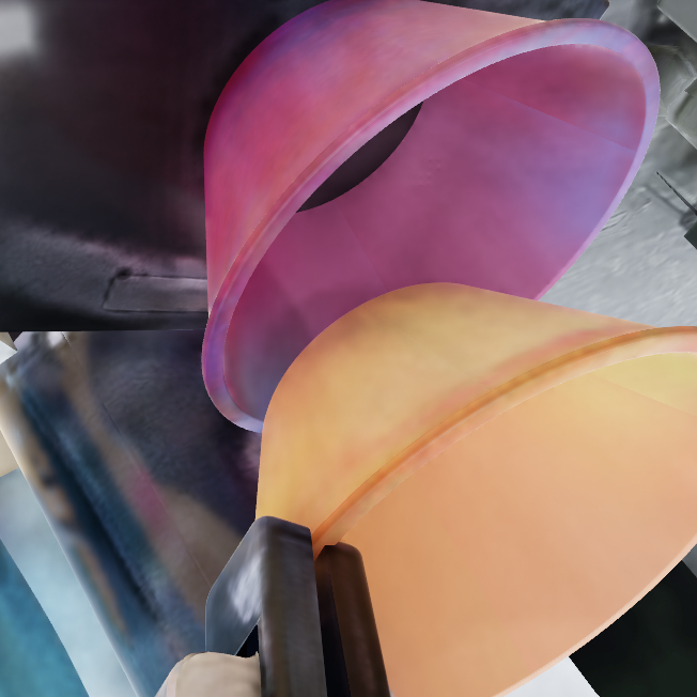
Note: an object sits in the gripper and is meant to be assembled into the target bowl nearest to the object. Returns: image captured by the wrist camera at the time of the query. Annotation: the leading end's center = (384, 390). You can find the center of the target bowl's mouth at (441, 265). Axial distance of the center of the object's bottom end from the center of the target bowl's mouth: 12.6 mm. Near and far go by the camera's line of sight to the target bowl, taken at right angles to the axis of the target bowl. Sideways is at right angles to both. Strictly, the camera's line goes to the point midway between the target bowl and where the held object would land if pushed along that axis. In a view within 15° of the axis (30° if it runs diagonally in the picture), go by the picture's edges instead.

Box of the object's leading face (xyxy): [261, 279, 498, 485]
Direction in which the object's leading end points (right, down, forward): [-0.45, -0.66, 0.60]
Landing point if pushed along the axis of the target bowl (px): (356, 351)
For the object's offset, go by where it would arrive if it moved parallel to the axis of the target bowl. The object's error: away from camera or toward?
Away from the camera.
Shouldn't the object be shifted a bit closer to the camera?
Yes
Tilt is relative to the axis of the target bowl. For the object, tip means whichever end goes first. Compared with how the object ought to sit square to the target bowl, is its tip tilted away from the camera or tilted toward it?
Away from the camera
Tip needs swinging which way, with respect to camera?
Toward the camera.
